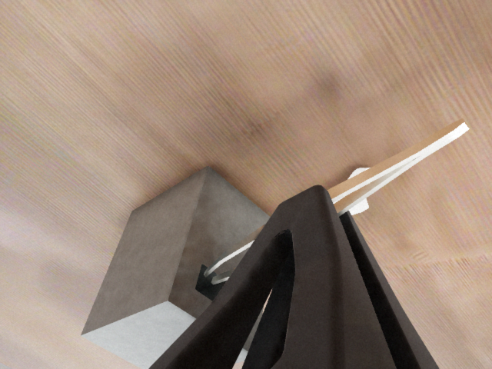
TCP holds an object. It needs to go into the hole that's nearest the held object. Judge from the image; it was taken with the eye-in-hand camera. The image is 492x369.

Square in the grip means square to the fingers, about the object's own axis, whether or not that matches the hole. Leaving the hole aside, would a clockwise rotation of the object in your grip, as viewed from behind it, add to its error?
Yes

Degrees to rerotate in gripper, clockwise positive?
-13°

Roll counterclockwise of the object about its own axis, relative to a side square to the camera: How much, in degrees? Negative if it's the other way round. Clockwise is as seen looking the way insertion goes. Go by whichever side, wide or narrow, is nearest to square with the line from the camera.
24

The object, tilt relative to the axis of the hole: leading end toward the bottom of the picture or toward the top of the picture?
Down

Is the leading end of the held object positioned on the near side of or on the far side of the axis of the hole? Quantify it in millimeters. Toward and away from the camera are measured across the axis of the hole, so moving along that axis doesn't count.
0.9 mm to the near side

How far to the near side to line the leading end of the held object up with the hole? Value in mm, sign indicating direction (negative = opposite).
-0.9

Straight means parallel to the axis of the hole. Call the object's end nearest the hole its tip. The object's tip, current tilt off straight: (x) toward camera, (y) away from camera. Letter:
x

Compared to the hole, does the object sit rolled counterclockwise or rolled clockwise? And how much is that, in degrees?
15° clockwise

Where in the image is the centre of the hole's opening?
[211, 284]

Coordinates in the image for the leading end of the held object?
[209, 277]

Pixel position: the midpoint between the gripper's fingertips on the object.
[313, 205]

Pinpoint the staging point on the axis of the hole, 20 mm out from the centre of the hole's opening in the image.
[260, 265]

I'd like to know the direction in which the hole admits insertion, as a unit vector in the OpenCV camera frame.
[-0.71, 0.38, 0.59]

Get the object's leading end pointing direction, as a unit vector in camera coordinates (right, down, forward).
[-0.72, 0.50, 0.48]

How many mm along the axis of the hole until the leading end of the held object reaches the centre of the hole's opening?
1.4 mm

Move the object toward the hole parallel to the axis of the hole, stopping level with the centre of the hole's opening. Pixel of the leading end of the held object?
[206, 278]
